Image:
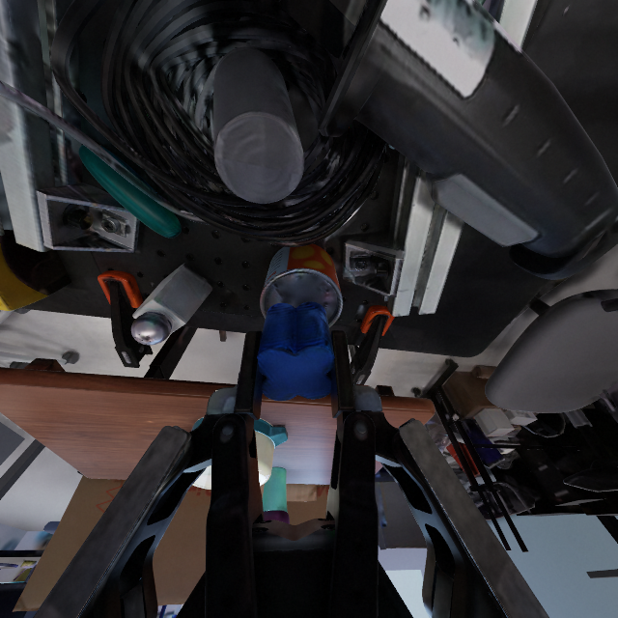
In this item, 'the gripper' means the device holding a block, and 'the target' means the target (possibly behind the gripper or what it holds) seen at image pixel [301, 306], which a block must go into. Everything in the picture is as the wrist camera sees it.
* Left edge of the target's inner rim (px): (264, 305)
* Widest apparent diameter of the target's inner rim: 74 px
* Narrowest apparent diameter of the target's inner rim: 59 px
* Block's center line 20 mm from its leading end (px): (296, 348)
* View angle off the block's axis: 36°
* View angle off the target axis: 37°
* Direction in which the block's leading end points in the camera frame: [-0.04, -0.52, 0.85]
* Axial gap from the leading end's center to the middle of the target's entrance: 33.7 mm
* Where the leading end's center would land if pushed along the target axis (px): (298, 297)
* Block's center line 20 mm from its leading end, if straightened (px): (296, 350)
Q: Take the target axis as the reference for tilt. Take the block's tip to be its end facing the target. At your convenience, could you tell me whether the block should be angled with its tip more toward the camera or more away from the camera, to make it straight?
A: Toward
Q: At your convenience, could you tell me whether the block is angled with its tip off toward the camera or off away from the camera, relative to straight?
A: Away
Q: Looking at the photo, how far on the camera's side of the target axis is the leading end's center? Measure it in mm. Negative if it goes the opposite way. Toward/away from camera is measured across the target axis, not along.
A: 8.7
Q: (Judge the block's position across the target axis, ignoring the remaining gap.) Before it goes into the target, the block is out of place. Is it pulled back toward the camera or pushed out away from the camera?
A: Pulled back
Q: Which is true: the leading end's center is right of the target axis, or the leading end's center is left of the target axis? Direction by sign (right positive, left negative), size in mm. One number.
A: -2.8
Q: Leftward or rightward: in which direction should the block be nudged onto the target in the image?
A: Rightward
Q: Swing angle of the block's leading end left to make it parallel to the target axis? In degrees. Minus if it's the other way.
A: -1
